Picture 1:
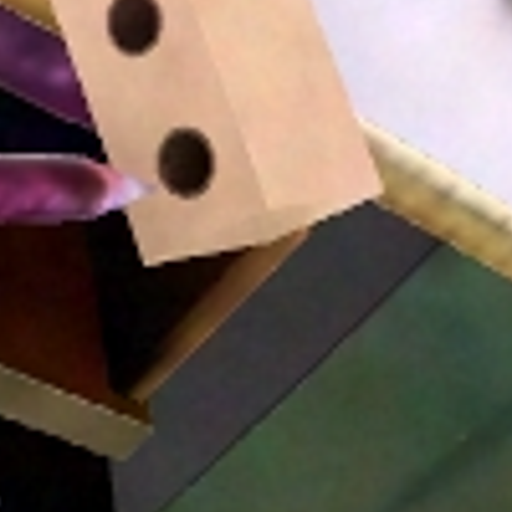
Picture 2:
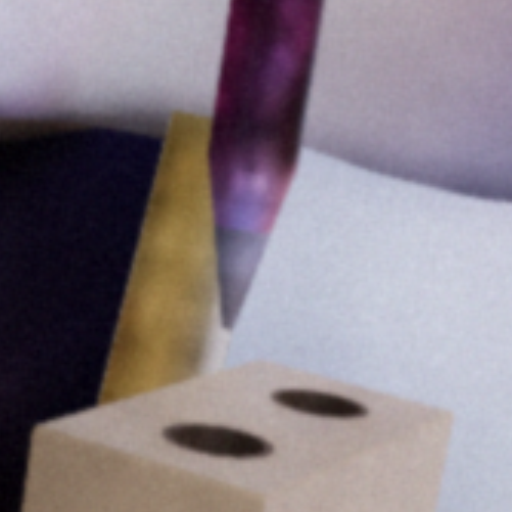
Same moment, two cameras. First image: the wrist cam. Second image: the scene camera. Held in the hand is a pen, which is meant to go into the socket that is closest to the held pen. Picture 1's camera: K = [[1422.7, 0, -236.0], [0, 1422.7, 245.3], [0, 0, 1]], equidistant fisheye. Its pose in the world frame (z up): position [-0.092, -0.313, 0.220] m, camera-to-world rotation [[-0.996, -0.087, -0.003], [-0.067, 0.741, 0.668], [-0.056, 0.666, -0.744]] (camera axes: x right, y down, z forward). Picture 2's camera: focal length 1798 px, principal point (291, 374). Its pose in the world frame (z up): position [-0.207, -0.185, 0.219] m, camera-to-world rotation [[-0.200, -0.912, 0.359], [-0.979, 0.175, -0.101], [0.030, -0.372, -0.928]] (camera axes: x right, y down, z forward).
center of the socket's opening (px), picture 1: (185, 163)
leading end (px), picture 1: (154, 189)
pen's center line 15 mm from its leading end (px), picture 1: (80, 188)
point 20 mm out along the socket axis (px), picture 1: (103, 170)
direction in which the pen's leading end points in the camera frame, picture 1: [0.82, -0.02, 0.57]
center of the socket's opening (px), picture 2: (218, 440)
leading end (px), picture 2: (227, 329)
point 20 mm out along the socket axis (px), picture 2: (251, 228)
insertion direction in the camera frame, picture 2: [-0.16, 0.96, 0.23]
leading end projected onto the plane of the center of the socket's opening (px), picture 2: (208, 450)
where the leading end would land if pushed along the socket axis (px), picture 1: (199, 184)

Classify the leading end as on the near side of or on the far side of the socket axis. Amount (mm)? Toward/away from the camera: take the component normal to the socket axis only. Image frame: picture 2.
near side, 3.7 mm

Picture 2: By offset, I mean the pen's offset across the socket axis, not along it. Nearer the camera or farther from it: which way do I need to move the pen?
Farther from it.
